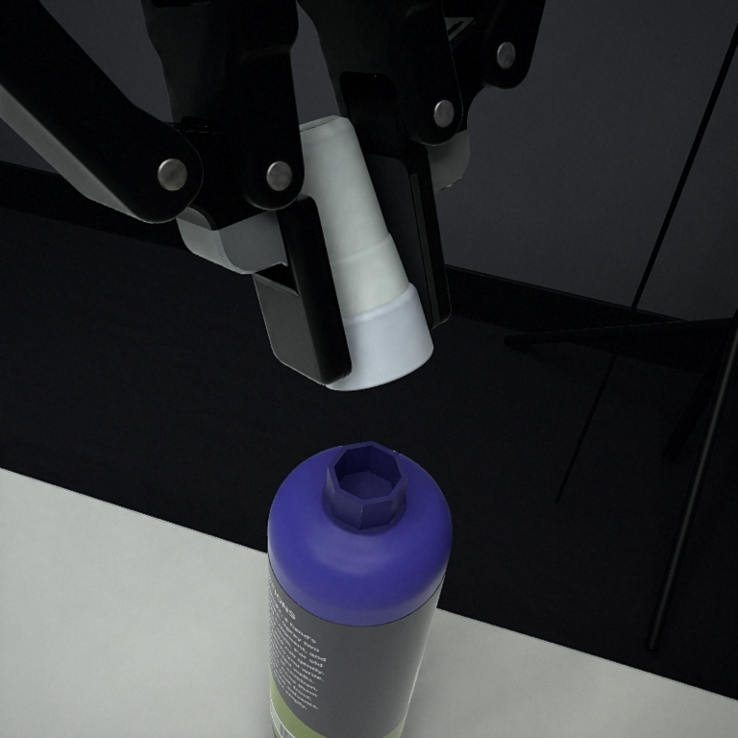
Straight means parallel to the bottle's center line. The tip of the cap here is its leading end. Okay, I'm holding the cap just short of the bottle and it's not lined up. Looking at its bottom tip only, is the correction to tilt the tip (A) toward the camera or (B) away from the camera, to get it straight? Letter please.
B
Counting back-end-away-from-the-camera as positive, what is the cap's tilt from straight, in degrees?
25 degrees
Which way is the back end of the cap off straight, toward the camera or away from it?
Away from the camera, by 25°.
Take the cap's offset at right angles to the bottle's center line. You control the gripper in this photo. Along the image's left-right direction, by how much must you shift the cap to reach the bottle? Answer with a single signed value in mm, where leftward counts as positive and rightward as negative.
-0.8 mm
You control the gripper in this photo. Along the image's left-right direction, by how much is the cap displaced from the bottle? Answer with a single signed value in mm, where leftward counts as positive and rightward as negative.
+0.8 mm
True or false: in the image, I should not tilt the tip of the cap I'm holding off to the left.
False
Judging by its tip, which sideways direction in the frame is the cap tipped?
Right
